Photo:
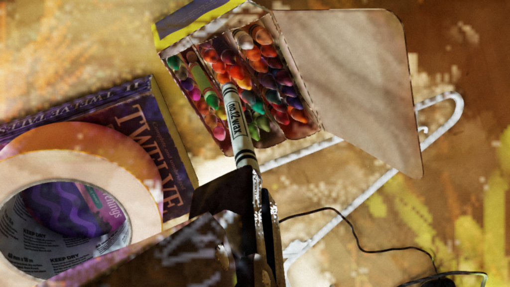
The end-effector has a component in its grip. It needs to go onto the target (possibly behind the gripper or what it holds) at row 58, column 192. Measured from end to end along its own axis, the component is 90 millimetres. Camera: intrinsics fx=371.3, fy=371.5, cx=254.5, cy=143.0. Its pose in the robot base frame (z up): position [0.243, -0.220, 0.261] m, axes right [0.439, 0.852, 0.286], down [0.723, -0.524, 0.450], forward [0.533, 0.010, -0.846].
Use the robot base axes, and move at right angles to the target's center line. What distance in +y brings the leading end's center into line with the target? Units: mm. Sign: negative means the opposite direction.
-9.3
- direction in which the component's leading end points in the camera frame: [-0.15, -0.51, 0.84]
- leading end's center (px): (228, 88)
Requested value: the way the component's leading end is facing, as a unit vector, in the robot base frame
[0.01, 0.15, -0.99]
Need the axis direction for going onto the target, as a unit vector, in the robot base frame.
[0.00, 0.00, -1.00]
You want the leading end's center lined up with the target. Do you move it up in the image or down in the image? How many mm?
9.1 mm down
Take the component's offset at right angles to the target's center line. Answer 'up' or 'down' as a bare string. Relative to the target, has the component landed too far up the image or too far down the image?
up
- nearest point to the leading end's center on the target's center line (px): (218, 105)
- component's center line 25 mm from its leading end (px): (233, 109)
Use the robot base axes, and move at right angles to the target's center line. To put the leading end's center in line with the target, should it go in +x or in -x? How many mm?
5.4 mm +x
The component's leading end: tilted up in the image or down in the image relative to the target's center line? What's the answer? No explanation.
up
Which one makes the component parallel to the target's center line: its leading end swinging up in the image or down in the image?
down
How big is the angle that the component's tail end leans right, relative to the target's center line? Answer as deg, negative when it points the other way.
-8
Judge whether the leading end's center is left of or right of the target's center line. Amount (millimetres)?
5.8 mm right
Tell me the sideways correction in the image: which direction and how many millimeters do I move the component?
Left, 5.8 mm
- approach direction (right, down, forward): [-0.29, -0.45, 0.85]
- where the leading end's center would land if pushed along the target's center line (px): (199, 45)
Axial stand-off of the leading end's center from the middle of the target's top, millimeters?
Can't tell exactly from this far: roughly 89 to 119 mm. A closer look would settle it.
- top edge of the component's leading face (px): (228, 81)
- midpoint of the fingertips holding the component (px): (235, 194)
